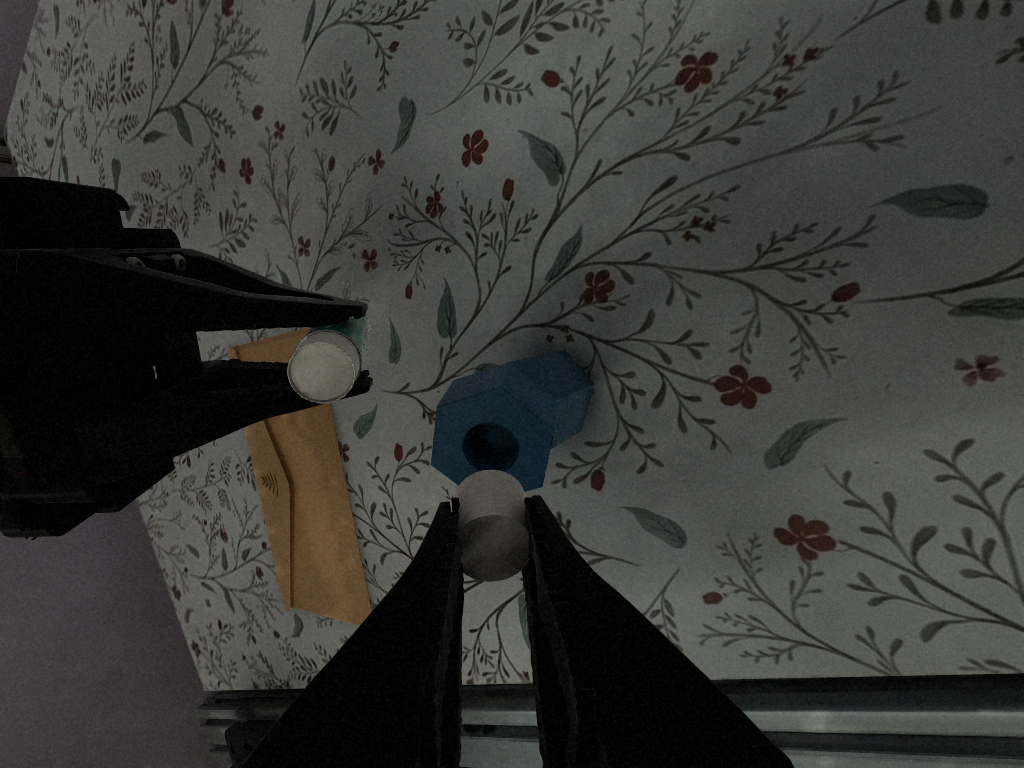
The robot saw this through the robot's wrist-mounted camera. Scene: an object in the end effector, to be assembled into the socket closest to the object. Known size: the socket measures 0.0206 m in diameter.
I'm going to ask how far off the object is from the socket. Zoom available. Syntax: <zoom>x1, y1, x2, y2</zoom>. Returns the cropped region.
<zoom>400, 350, 620, 570</zoom>
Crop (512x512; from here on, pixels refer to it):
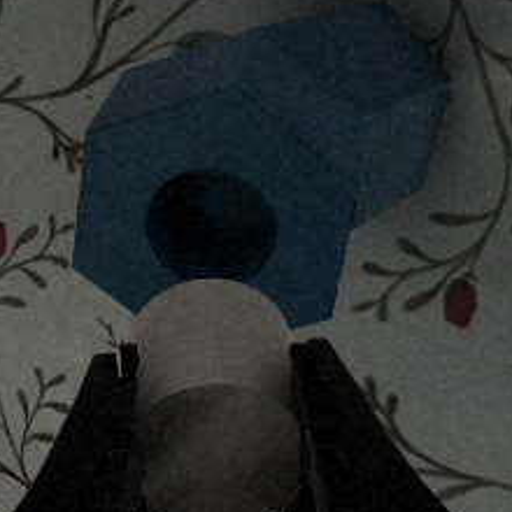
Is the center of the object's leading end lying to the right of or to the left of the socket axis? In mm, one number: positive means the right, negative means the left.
4.4
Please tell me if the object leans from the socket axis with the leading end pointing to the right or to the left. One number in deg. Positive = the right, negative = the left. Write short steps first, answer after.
Leading end at (209, 349)
20 mm back along its center line: (214, 461)
If it were straight, that would be at (178, 464)
The difference has a component of 33.4 px to the right
At about 9.71 px/mm, that's 33.4 / 9.71 = 3.4 mm
Its rear end leans asin(3.4 / 20) = 10° that way, so its leading end points to the left
Answer: -10
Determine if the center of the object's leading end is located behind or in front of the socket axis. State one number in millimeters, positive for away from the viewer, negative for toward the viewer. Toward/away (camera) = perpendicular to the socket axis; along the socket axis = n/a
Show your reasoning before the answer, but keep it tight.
Leading end at (209, 349), socket at (210, 229)
Gap along the axis ≈ 38.2 mm
Pushed straight in, it lands at (248, 200)
Its miss has a component of 38.4 px toward the viewer
Scale that way ≈ 5.7 px/mm
Offset = 38.4 / 5.7 = 6.7 mm
Answer: -6.7
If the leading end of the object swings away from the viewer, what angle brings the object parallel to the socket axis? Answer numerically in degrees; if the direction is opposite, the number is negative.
-4
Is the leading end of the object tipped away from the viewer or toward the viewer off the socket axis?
away
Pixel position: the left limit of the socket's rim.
(146, 210)
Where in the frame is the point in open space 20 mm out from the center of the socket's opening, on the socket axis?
(188, 300)
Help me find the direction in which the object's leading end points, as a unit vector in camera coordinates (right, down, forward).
[-0.07, -0.35, 0.94]
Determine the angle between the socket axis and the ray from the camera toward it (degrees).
31°
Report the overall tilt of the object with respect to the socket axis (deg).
11°
